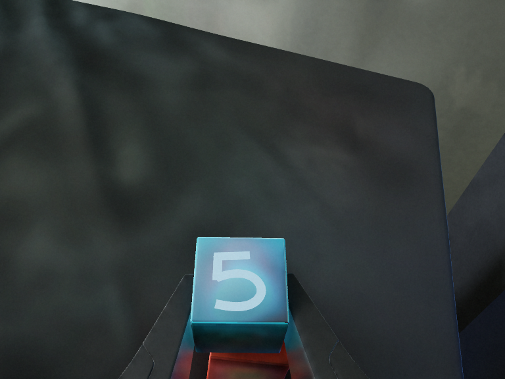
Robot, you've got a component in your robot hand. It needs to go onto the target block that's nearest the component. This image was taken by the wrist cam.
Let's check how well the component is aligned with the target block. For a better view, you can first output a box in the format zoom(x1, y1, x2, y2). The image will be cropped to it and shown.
zoom(140, 189, 330, 379)
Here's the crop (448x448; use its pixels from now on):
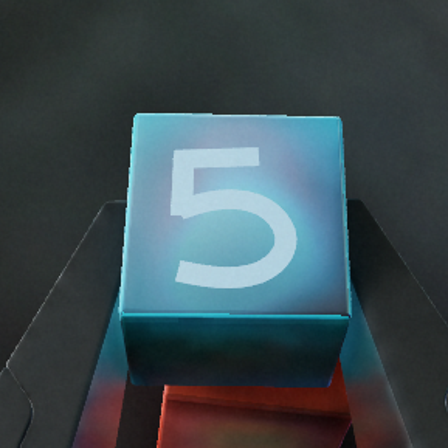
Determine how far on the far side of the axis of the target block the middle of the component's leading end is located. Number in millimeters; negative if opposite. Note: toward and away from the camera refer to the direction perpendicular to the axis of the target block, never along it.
-1.4
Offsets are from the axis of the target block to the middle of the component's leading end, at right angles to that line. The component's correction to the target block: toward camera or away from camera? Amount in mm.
Away from camera, 1.4 mm.
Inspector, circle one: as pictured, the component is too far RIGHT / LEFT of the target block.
Left
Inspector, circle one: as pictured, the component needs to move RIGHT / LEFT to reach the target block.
Right
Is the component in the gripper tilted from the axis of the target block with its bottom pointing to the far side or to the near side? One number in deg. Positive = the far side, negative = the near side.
7
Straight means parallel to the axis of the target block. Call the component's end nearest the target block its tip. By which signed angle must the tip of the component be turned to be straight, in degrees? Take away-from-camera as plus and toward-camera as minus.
-7°
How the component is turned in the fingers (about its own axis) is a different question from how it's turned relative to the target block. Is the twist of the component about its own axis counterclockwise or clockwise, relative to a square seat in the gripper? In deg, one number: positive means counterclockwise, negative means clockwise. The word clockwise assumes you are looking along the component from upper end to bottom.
-2
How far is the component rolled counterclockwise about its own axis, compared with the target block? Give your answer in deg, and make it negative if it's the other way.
4
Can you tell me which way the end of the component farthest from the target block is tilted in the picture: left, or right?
Left
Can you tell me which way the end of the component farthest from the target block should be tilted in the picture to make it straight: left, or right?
Right
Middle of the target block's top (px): [265, 317]
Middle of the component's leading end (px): [232, 291]
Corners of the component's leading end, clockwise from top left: [143, 202], [323, 205], [330, 389], [130, 386]
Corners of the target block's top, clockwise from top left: [184, 225], [357, 246], [355, 419], [162, 397]
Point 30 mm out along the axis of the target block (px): [291, 224]
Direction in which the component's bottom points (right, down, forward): [-0.05, 0.59, 0.81]
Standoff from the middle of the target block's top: 8.6 mm
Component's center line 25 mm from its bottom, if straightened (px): [250, 208]
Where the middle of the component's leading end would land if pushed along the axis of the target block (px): [227, 316]
